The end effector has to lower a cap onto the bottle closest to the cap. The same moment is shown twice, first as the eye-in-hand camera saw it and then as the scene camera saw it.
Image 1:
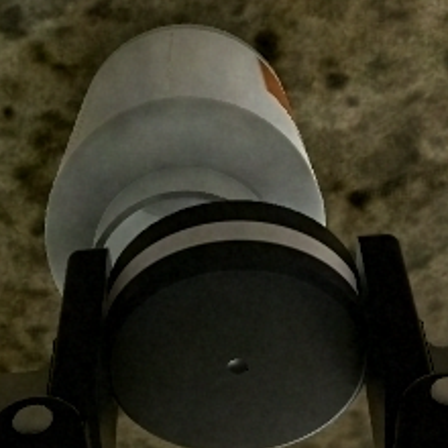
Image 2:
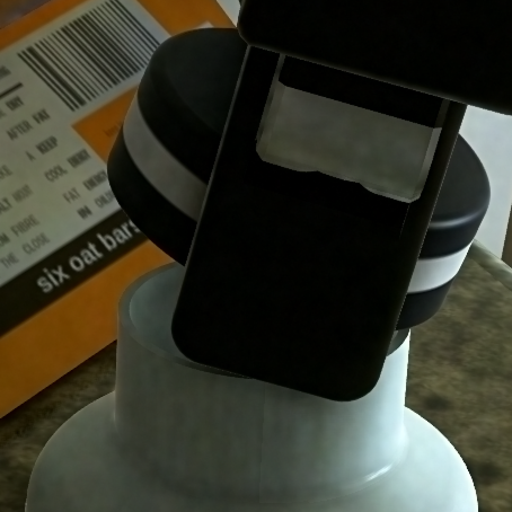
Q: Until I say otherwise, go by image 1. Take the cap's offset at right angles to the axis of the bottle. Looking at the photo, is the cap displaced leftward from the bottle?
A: No
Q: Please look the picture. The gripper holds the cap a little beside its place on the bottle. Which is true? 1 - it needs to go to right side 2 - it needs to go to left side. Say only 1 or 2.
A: 2
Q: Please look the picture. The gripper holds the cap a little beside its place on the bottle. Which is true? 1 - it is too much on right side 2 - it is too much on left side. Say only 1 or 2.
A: 1
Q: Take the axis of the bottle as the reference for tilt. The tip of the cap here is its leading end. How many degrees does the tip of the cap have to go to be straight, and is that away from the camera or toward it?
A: 19°, away from the camera
